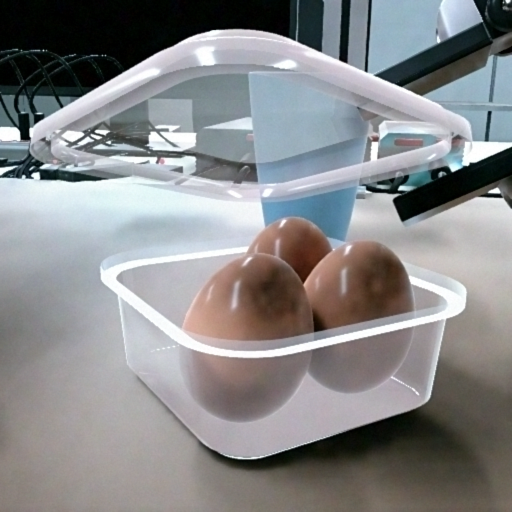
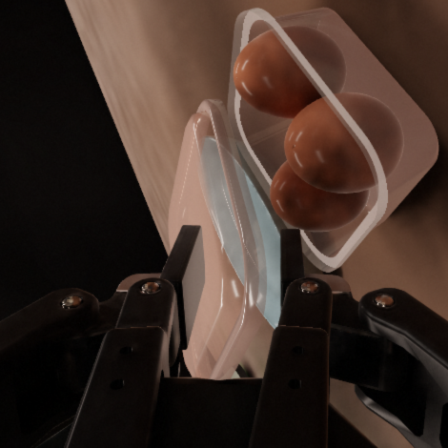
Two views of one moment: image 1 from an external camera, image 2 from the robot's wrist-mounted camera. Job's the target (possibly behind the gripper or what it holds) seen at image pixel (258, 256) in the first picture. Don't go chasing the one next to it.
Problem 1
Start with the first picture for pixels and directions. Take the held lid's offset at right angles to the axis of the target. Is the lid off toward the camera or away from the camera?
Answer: toward the camera
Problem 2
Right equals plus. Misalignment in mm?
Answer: -4 mm
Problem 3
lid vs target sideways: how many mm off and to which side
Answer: 4 mm, left
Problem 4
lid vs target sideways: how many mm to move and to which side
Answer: 4 mm, right
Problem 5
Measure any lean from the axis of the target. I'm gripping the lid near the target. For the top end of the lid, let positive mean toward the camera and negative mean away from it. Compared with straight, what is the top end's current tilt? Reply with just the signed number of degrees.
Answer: -22
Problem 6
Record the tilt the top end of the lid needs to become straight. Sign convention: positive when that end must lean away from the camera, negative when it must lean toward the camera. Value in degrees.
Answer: -22°
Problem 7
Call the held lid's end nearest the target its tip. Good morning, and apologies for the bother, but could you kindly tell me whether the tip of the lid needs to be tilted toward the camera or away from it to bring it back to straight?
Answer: Away
